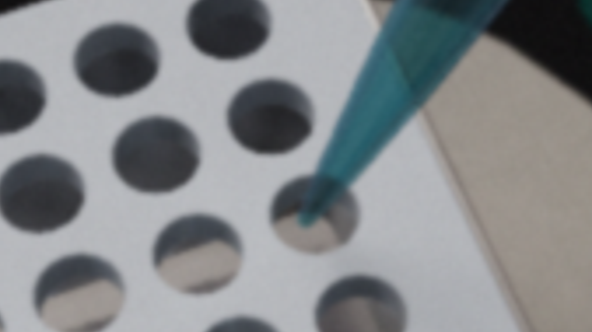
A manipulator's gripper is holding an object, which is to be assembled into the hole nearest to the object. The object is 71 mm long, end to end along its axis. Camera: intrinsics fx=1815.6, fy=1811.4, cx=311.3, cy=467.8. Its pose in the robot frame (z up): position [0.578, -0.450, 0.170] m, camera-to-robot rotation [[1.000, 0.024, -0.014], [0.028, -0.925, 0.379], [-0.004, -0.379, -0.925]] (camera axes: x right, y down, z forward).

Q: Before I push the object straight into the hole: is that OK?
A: Not yet. Tilt the object's tail end 16° to the left and 5° away from the viewer, pivoting on its leading end. Then slide it straight in.

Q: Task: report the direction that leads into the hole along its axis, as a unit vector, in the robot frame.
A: [0.00, 0.00, -1.00]

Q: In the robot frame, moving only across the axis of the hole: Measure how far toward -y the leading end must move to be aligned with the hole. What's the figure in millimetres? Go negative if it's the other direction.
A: -1.4

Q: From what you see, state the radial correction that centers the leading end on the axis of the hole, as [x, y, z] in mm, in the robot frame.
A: [0.9, 1.4, 0.0]

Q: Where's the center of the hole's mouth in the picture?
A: (315, 214)

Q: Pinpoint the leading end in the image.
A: (304, 220)

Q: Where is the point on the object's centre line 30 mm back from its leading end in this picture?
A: (423, 38)

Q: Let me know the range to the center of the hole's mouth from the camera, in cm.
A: 15.6 cm

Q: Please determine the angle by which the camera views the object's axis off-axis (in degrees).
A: 30°

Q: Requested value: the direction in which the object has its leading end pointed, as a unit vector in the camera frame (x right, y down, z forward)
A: [-0.28, 0.30, 0.91]

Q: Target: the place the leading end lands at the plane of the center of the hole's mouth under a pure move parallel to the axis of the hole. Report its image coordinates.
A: (304, 228)

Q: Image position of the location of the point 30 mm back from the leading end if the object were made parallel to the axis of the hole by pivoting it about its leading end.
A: (301, 1)
